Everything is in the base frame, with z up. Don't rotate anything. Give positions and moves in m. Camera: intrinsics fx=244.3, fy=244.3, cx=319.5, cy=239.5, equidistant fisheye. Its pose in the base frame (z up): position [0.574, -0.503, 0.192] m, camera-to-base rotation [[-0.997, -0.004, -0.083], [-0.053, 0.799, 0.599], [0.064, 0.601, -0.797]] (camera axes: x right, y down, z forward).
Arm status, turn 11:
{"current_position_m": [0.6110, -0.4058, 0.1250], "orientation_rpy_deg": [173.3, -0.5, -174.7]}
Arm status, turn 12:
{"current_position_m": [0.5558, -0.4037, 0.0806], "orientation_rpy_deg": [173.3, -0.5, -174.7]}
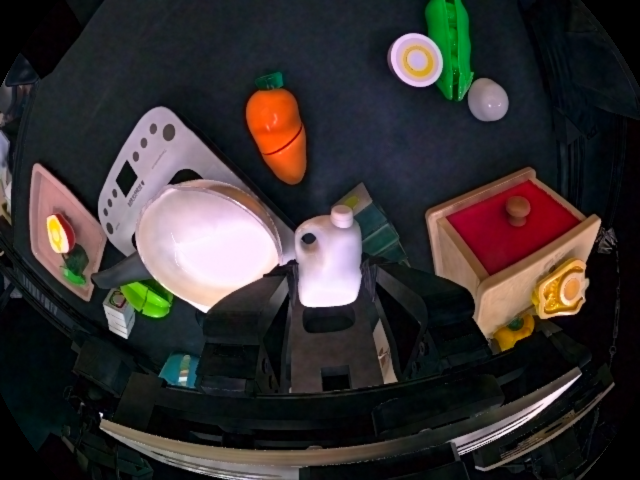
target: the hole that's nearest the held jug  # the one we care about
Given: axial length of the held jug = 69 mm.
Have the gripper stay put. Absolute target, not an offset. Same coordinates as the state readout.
[0.5558, -0.4037, 0.0806]
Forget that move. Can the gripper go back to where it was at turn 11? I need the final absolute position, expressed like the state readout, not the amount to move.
[0.6110, -0.4058, 0.1250]
